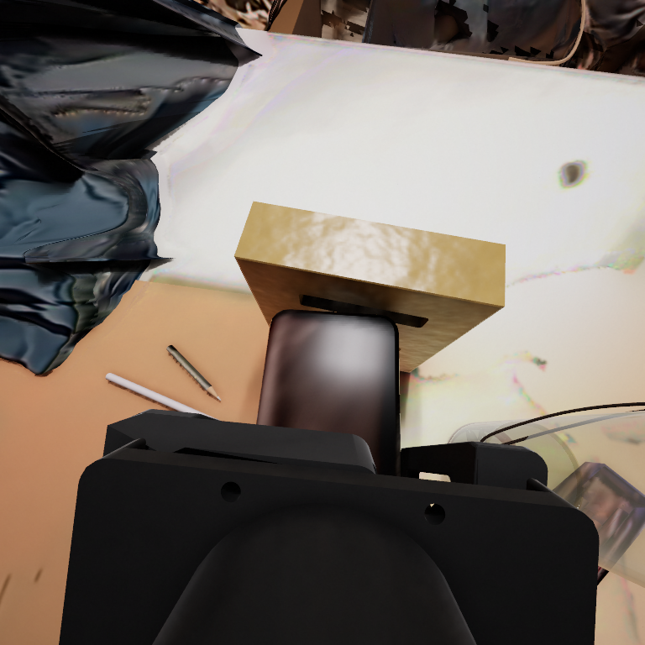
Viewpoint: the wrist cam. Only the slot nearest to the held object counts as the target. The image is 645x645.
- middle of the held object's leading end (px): (334, 315)
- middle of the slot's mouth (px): (361, 311)
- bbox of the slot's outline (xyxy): [298, 293, 430, 328]
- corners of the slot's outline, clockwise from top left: (298, 293), (430, 318), (420, 328), (300, 304)
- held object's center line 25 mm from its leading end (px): (332, 353)
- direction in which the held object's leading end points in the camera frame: [0.07, -0.94, 0.35]
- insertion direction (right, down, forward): [0.20, -0.92, 0.33]
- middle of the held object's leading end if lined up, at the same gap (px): (359, 321)
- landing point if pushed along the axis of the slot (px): (336, 305)
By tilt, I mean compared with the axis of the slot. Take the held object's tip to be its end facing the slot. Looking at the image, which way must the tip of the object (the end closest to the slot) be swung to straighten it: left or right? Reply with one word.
right
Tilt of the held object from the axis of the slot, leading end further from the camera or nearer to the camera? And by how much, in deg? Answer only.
further, 1°
